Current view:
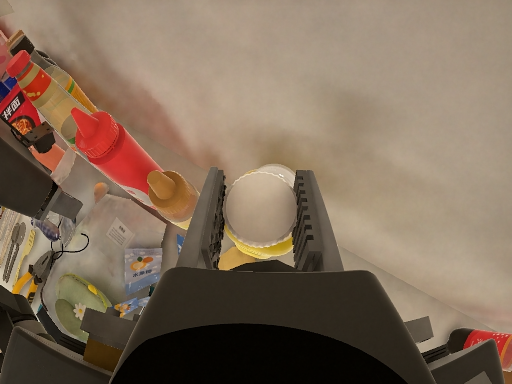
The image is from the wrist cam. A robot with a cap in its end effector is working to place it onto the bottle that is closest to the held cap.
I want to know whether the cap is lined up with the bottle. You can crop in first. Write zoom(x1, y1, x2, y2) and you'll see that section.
zoom(160, 150, 360, 350)
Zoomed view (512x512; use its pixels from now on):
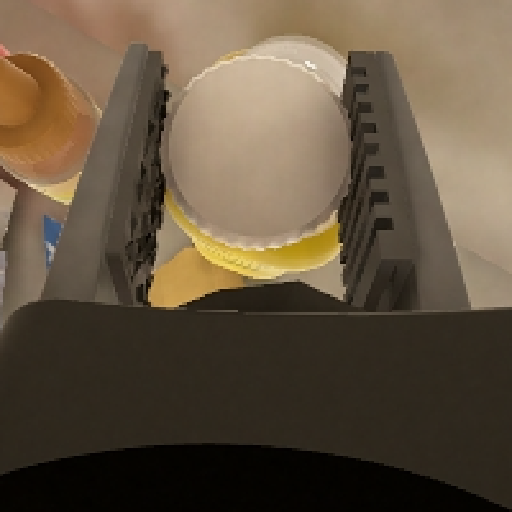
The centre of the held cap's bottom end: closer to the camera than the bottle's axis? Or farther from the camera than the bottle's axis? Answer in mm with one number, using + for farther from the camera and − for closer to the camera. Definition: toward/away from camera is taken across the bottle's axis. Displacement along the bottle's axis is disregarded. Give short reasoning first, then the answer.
Lower end at [255, 163], bottle at [294, 95]
Gap along the axis ≈ 4.4 mm
Pushed straight on, it lands at [254, 168]
Its miss has a component of 81.7 px closer to the camera
Scale that way ≈ 5.21 px/mm
Offset = 81.7 / 5.21 = 15.7 mm
So: -15.7
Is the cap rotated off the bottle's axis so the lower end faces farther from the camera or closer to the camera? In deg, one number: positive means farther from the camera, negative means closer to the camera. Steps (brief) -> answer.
Lower end at [255, 163]
10 mm back along its center line: [257, 152]
If it were straight, that would be at [258, 150]
The difference has a component of 2.5 px closer to the camera
At about 6.17 px/mm, that's 2.5 / 6.17 = 0.4 mm
Its top leans asin(0.4 / 10) = 2° that way, so its lower end points farther from the camera
So: +2
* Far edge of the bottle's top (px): [311, 37]
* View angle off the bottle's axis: 20°
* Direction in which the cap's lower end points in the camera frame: [-0.02, 0.27, 0.96]
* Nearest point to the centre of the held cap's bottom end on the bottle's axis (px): [297, 87]
